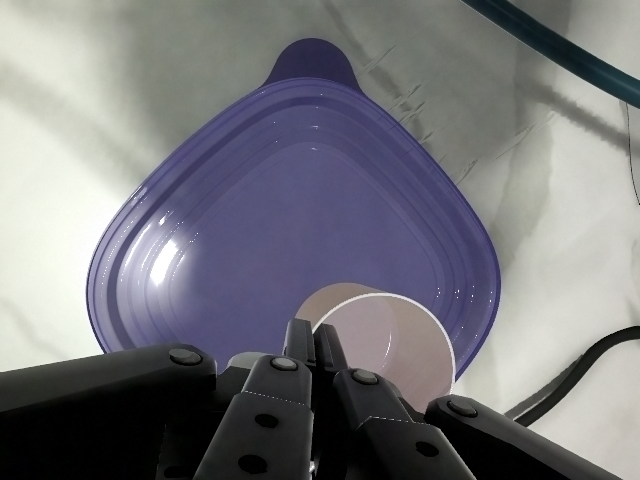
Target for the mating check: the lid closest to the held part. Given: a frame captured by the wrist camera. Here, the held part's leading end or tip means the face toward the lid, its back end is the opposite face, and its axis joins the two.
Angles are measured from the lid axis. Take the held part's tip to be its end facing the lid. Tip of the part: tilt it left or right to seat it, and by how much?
Left by 2°

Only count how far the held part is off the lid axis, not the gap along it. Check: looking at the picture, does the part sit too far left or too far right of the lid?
Too far right

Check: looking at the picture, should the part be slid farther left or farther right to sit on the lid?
Farther left

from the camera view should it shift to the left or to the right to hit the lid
to the left

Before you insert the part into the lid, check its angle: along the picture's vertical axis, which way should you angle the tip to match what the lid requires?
Up

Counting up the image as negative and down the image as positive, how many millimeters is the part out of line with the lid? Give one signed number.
+14.0 mm

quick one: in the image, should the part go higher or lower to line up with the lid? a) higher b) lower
a
